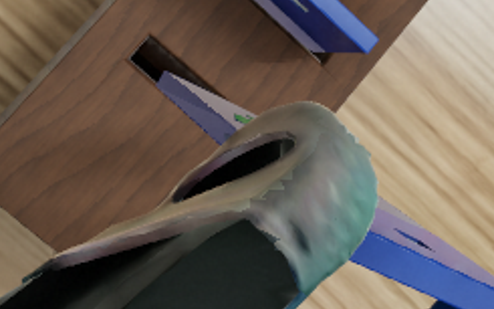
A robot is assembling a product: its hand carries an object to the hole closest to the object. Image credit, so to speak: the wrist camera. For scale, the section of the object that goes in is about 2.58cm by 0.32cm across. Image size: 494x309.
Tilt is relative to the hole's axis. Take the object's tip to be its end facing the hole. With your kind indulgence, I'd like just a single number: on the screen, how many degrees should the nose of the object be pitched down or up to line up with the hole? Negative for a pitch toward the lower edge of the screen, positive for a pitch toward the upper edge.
-9.7°
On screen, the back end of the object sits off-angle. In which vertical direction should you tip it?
Up
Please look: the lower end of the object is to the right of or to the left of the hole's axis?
Right
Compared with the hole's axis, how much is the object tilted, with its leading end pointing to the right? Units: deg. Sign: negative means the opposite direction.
-5.6
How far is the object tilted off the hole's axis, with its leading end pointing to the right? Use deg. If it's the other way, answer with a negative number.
-5.6
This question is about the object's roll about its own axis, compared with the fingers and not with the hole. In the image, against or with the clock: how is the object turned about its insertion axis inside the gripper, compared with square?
against the clock
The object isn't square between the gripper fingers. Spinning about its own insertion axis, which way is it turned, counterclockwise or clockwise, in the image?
counterclockwise
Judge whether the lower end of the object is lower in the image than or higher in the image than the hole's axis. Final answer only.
Lower
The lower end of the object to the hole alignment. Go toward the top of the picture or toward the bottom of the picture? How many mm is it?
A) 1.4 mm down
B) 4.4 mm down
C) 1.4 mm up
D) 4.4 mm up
C
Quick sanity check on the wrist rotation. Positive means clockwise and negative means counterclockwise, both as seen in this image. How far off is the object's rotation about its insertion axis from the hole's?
-14.8°
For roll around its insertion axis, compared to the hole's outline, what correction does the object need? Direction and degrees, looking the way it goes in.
Clockwise 14.8°
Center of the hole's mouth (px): (196, 97)
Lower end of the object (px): (223, 109)
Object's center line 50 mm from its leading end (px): (340, 201)
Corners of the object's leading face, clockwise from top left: (164, 69), (288, 130), (279, 146), (155, 86)
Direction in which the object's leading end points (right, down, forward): [-0.37, -0.15, 0.92]
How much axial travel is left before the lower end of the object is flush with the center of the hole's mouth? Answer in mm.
Can't tell exactly when looking along the axis: probably 8 to 26 mm. A side view would help.
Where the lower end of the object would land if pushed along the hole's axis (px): (209, 104)
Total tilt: 11.3 degrees
